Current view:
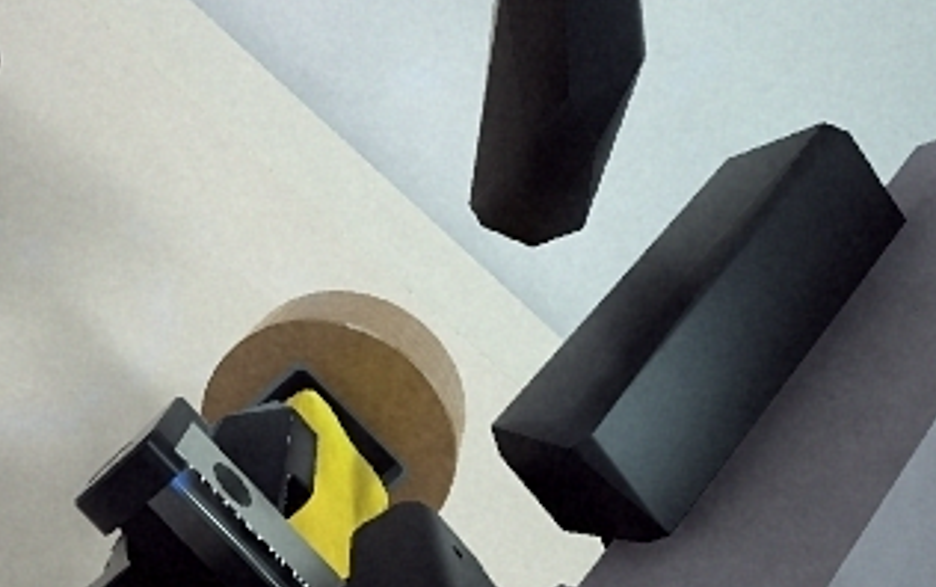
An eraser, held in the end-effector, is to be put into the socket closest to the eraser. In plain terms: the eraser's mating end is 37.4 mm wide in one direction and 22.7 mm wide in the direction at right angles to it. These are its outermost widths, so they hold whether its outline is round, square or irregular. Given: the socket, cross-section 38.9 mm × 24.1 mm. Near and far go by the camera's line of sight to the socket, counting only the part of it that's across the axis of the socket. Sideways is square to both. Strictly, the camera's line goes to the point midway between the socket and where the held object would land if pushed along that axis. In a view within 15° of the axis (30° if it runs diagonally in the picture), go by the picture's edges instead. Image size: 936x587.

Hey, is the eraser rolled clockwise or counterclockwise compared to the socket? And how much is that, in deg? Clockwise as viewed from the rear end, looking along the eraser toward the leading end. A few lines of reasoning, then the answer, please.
Across its leading end, its midline runs from (281, 406) to (351, 504)
Matched to the socket, that would run from (272, 413) to (361, 497)
So it's rolled about 12° clockwise
So: 12° clockwise
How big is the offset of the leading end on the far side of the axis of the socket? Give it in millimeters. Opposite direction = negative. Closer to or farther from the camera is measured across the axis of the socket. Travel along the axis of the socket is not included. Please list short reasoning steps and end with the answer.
Leading end at (317, 456), socket at (322, 445)
Gap along the axis ≈ 6.1 mm
Pushed straight in, it lands at (322, 445)
Its miss has a component of 0.3 px towards the camera
Scale that way ≈ 3.3 px/mm
Offset = 0.3 / 3.3 = 0.1 mm
So: -0.1
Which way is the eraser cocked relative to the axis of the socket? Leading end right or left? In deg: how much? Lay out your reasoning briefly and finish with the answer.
Leading end at (317, 456)
30 mm back along its center line: (290, 521)
If it were straight, that would be at (282, 519)
The difference has a component of 8.1 px right
At about 4.56 px/mm, that's 8.1 / 4.56 = 1.8 mm
Its rear end leans asin(1.8 / 30) = 3° that way, so its leading end points left
So: 3° left
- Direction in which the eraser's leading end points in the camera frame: [0.21, -0.36, 0.91]
